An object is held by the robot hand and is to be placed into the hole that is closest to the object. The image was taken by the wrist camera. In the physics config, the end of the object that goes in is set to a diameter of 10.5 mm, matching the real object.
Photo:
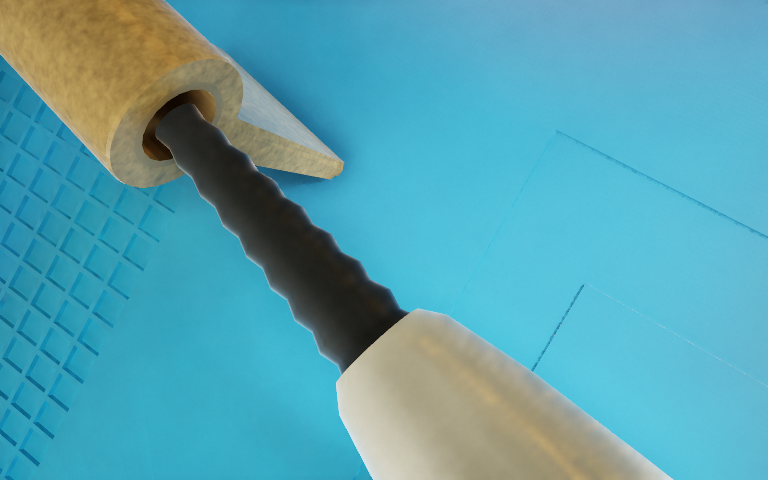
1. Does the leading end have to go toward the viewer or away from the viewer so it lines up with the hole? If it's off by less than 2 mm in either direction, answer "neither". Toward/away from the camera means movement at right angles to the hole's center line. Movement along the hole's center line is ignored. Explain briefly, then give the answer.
Leading end at (176, 122), hole at (180, 125)
Gap along the axis ≈ 1.1 mm
Pushed straight in, it lands at (170, 116)
Its miss has a component of 13.2 px toward the viewer
Scale that way ≈ 4.5 px/mm
Offset = 13.2 / 4.5 = 2.9 mm
So: away
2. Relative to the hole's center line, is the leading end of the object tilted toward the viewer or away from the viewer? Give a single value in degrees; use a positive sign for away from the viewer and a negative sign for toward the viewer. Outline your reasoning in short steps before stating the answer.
If it were straight, the object would be seen about 56° from end-on
It's seen about 63° from end-on
Its back end leans 63 - 56 = 7° away from the viewer, so its leading end points toward the viewer
So: -7
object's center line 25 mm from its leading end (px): (305, 266)
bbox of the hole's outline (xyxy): [142, 89, 215, 161]
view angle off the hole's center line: 57°
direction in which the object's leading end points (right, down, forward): [-0.67, -0.72, 0.19]
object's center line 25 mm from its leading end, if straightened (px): (307, 253)
